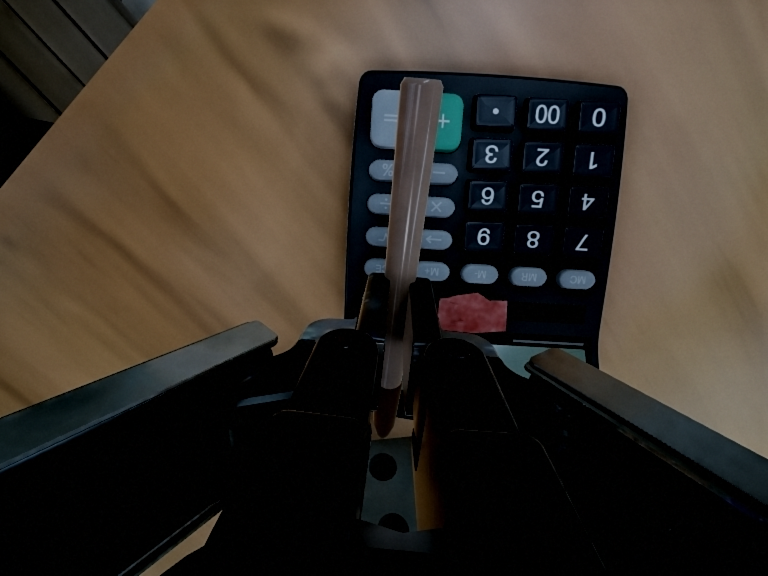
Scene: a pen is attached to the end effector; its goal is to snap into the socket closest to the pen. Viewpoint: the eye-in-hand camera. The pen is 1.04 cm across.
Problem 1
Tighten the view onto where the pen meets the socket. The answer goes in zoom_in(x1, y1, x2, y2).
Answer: zoom_in(300, 350, 450, 500)
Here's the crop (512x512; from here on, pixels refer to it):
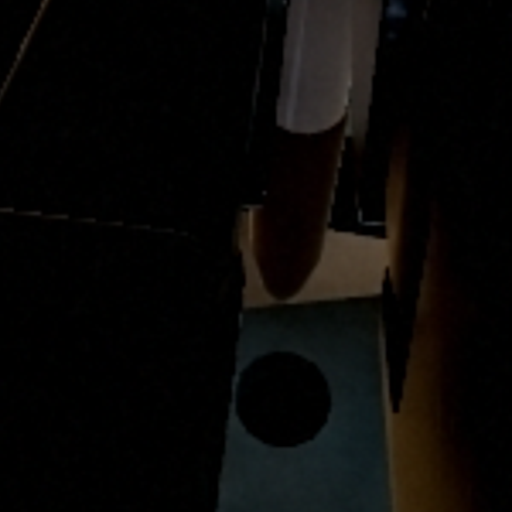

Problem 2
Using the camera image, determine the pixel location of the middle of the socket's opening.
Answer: (282, 397)

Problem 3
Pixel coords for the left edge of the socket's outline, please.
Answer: (234, 390)

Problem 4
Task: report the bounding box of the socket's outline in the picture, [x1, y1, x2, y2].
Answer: [234, 351, 331, 447]

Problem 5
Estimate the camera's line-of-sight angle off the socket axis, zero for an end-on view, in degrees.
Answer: 30

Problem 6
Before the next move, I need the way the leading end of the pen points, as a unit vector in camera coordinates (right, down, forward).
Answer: [-0.07, 0.85, 0.52]

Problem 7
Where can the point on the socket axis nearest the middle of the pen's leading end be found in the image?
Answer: (295, 297)

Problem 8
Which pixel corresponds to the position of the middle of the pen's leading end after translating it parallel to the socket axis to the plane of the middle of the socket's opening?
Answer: (269, 395)

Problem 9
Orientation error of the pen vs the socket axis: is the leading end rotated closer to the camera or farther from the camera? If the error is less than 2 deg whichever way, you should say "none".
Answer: none

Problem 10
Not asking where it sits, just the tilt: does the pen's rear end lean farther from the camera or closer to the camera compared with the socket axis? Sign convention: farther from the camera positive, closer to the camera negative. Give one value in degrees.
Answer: 0

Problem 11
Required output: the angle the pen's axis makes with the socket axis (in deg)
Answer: 0
